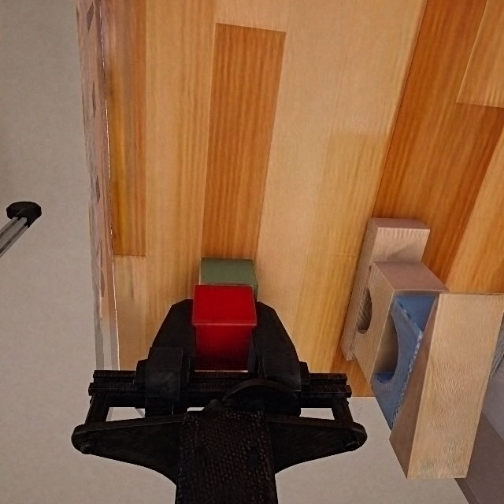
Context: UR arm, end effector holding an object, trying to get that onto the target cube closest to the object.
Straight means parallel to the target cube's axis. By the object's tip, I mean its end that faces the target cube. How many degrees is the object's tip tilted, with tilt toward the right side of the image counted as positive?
2°

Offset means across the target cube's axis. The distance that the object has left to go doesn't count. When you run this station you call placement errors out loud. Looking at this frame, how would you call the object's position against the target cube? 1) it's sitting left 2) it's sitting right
1

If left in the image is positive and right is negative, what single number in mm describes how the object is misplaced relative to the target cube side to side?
+3 mm

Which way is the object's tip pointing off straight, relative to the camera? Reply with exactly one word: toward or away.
toward

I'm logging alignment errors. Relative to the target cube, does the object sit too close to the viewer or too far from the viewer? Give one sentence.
It sits too close to the viewer.

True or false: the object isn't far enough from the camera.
True

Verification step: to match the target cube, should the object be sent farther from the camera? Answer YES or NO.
YES
